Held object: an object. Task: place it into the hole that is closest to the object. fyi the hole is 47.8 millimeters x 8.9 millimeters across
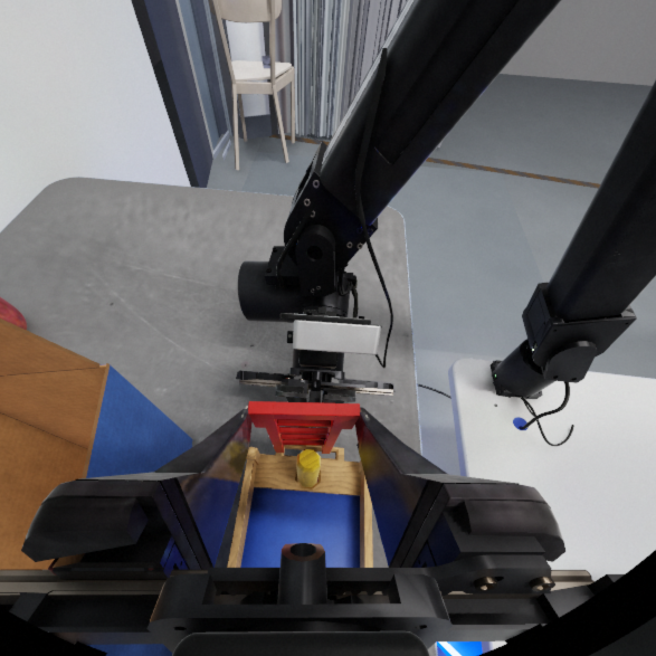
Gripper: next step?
Tilt the object's back end 5° further from the camera, pivoting on its leading end. Twist it 4° clockwise, as seen from its back end. Shift the object 6 mm to the right and 1 mm further from the camera. Then push it straight in.
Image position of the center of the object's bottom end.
(302, 450)
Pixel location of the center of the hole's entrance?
(310, 452)
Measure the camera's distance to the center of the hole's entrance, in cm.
24.3 cm
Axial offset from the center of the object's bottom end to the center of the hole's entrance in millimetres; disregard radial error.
Hard to tell from this far: roughly 0 to 20 mm. A closer look would help.
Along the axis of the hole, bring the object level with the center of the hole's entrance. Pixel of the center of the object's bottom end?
(302, 453)
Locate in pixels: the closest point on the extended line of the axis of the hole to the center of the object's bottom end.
(310, 449)
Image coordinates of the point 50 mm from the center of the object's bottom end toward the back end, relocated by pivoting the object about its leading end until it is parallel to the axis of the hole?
(302, 429)
